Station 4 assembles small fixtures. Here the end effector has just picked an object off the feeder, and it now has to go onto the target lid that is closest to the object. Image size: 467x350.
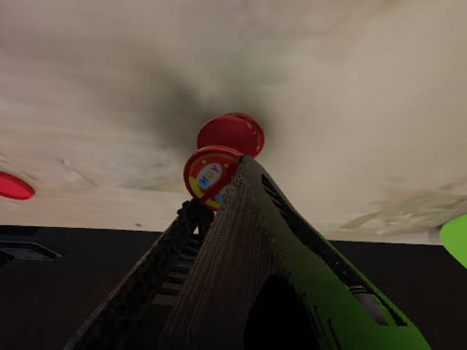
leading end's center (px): (221, 181)
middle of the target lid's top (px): (227, 147)
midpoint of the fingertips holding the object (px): (224, 183)
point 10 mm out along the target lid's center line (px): (226, 154)
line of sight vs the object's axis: 37.6 degrees
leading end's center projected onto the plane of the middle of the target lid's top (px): (224, 149)

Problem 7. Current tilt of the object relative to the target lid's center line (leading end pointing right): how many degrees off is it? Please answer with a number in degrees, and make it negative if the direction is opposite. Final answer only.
12.6

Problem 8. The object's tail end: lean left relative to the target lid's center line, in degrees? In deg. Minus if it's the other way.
12.6

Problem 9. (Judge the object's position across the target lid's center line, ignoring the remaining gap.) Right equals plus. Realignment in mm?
2 mm

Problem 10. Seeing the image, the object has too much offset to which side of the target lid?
The left

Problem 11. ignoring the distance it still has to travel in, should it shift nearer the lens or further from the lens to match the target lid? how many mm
nearer the lens, 2 mm

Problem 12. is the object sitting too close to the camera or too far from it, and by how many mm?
too far from the camera, 2 mm

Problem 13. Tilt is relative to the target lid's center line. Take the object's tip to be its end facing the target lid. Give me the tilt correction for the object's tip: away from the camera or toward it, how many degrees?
Toward the camera, 11.4°

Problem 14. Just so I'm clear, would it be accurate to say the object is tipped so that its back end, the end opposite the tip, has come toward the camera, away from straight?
Yes
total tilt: 16.9 degrees
